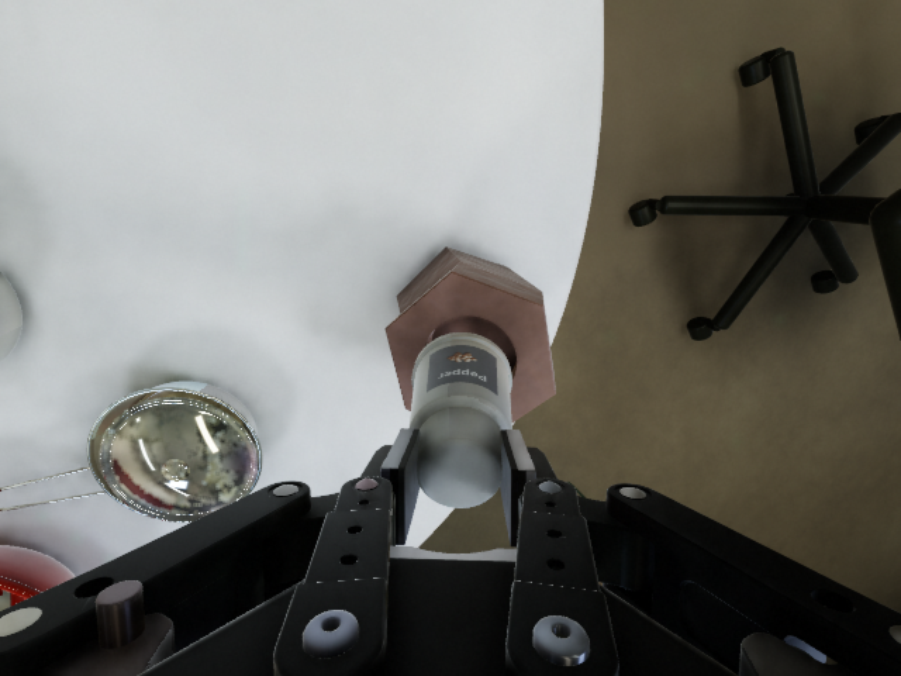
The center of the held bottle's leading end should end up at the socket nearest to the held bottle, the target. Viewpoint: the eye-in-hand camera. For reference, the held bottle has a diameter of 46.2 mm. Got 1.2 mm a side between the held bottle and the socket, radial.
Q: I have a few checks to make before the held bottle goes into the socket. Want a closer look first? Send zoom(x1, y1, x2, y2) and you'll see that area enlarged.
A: zoom(370, 280, 600, 510)
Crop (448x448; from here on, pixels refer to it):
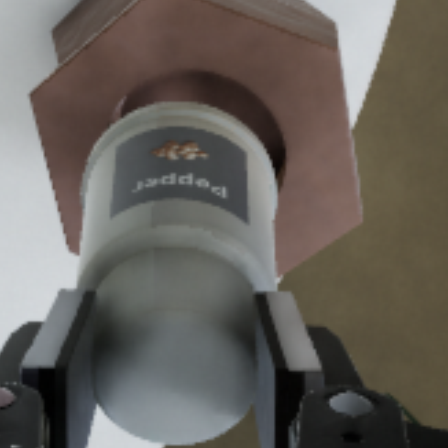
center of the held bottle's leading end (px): (179, 190)
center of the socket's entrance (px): (193, 158)
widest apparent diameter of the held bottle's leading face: 192 px
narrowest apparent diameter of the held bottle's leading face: 172 px
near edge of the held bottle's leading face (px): (210, 105)
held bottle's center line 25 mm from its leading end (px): (177, 242)
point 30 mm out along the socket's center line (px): (175, 205)
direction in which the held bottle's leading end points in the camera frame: [0.04, -0.37, 0.93]
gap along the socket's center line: 2.19 cm
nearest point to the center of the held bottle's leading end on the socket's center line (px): (180, 191)
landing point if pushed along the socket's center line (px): (191, 156)
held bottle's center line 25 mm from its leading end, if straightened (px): (160, 237)

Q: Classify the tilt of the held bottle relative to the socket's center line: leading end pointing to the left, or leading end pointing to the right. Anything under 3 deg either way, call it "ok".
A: left

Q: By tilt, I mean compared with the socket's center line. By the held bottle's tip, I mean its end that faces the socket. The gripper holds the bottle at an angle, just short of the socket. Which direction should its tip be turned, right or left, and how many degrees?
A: Right, 8.5 degrees

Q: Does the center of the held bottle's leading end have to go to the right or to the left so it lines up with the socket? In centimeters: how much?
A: 0.06 cm right
